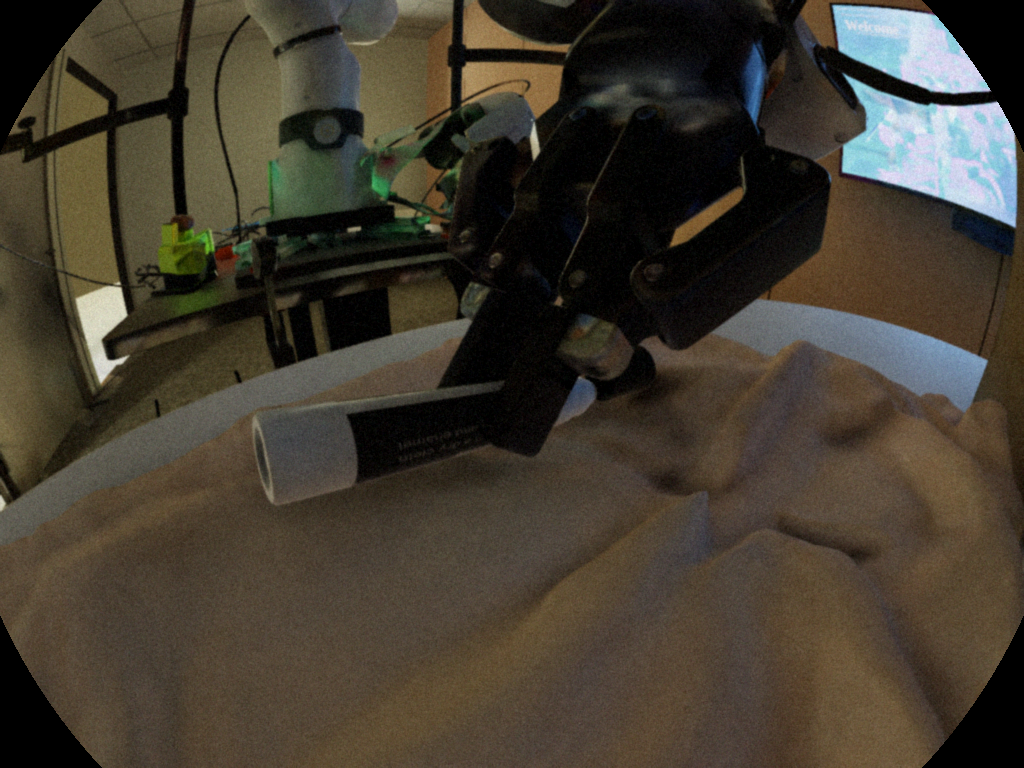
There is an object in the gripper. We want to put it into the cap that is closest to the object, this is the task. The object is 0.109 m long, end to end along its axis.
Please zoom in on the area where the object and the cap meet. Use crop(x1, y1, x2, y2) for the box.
crop(530, 320, 630, 420)
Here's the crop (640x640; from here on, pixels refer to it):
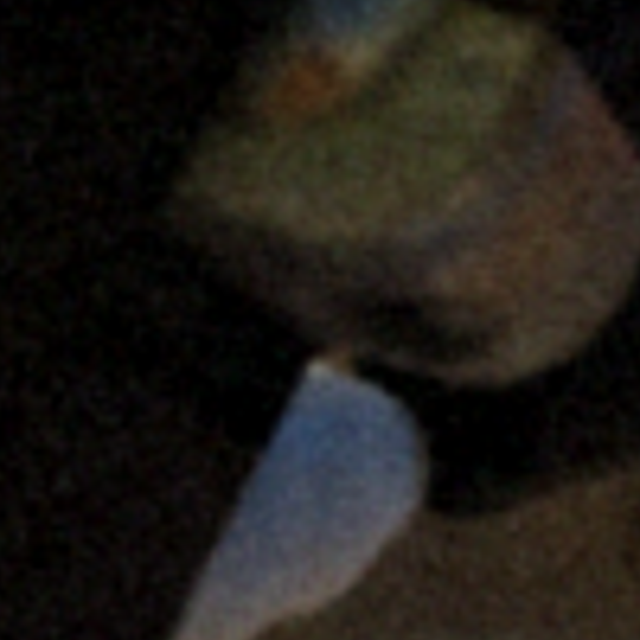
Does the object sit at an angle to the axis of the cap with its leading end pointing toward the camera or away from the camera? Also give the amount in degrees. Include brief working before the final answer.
If it were straight, the object would be seen about 50° from end-on
It's seen about 33° from end-on
Its rear end leans 50 - 33 = 17° toward the camera, so its leading end points away from the camera
Final answer: Away, 17°
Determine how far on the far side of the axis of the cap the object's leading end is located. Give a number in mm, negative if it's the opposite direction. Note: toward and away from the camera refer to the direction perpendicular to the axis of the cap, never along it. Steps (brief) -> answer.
Leading end at (369, 459), cap at (442, 392)
Gap along the axis ≈ 5.5 mm
Pushed straight in, it lands at (437, 434)
Its miss has a component of 18.4 px away from the camera
Scale that way ≈ 11.29 px/mm
Offset = 18.4 / 11.29 = 1.6 mm
Final answer: +1.6
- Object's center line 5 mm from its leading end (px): (322, 470)
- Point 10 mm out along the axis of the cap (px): (316, 437)
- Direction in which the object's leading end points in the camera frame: [0.68, -0.10, 0.72]
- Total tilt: 18°
